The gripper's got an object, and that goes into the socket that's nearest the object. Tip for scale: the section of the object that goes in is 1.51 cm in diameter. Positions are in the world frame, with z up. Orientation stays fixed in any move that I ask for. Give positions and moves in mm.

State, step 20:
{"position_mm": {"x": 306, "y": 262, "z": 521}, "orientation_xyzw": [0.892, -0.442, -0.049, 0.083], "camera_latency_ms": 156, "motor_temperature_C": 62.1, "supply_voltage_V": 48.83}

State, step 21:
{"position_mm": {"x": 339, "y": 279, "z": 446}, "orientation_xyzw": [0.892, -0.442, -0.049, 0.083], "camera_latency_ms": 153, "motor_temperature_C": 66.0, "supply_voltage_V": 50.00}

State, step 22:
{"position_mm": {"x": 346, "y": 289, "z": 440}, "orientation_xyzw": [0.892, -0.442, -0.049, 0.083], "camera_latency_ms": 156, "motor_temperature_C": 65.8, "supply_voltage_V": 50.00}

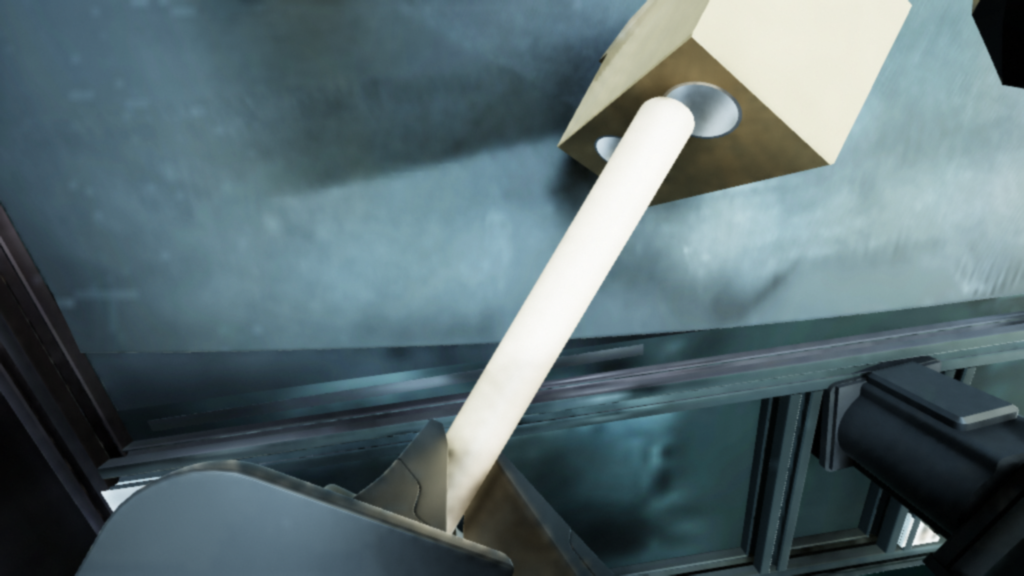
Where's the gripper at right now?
{"x": 346, "y": 289, "z": 440}
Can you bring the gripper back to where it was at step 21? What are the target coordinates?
{"x": 339, "y": 279, "z": 446}
